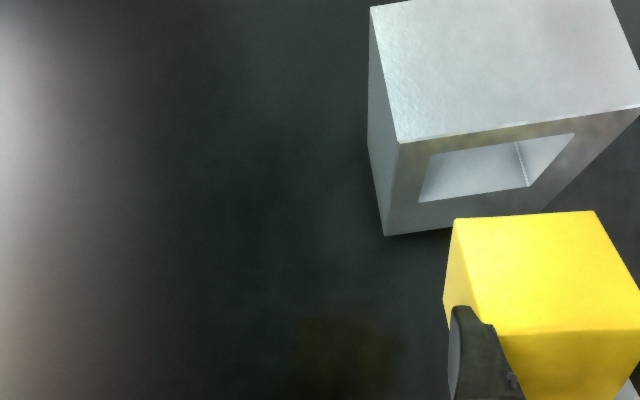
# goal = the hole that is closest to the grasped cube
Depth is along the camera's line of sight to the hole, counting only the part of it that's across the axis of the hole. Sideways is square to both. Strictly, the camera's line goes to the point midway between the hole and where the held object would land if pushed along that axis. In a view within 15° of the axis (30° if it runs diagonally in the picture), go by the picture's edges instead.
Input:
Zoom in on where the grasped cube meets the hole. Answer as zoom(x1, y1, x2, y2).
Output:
zoom(260, 20, 640, 400)
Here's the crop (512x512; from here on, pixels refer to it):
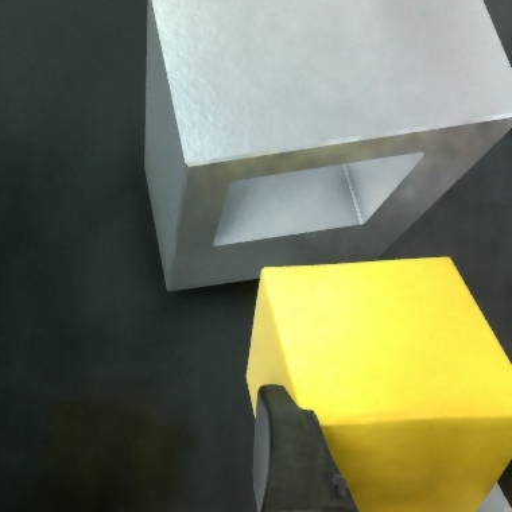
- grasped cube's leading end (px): (338, 320)
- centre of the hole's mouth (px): (306, 204)
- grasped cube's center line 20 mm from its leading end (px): (369, 405)
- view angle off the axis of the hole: 70.2°
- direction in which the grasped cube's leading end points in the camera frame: [0.00, -0.68, 0.73]
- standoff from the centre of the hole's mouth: 25.8 mm
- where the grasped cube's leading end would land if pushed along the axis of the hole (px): (307, 204)

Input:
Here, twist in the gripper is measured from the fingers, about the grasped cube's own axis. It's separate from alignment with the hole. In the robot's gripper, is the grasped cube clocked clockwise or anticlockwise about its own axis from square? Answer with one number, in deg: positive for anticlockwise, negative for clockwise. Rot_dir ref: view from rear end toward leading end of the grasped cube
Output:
0.8

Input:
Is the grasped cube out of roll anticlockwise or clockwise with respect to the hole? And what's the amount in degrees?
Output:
2.0° clockwise

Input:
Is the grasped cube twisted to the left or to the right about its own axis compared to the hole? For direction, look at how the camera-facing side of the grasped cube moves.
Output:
right

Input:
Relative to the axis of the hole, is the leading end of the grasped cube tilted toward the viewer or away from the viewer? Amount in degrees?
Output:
27.1° away

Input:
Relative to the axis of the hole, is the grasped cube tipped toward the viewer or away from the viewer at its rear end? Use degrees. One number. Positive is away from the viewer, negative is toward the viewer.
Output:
-27.1

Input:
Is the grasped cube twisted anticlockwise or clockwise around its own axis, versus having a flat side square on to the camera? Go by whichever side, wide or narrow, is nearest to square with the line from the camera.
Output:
clockwise
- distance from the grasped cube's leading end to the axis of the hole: 0.2 mm
